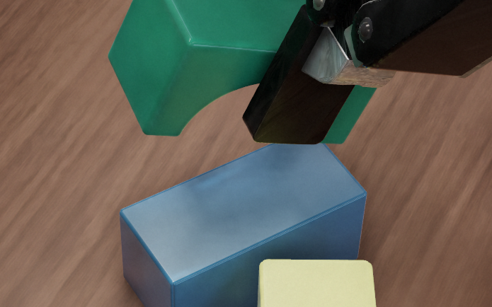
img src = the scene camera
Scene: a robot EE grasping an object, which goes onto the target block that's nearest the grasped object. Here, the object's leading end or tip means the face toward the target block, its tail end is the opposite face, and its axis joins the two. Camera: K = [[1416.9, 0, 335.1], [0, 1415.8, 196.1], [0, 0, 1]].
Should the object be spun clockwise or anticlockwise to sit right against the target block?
anticlockwise
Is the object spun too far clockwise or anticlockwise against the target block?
clockwise
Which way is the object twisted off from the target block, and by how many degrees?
Clockwise, 10°
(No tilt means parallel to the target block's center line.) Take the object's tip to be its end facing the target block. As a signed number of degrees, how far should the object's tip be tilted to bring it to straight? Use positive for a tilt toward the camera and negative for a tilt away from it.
-9°
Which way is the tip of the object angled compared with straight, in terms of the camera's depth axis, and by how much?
Toward the camera, 9°
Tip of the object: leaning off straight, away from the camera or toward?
Toward
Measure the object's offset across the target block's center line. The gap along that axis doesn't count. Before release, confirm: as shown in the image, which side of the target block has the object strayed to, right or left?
Left
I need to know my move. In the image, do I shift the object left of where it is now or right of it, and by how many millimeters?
Right of it, 5 mm
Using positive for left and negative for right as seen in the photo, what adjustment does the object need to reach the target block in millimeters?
-5 mm
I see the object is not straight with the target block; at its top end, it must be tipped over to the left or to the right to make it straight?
It must be tipped to the left.
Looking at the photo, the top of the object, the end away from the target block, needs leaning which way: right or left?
left
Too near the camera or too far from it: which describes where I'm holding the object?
Too far from it.
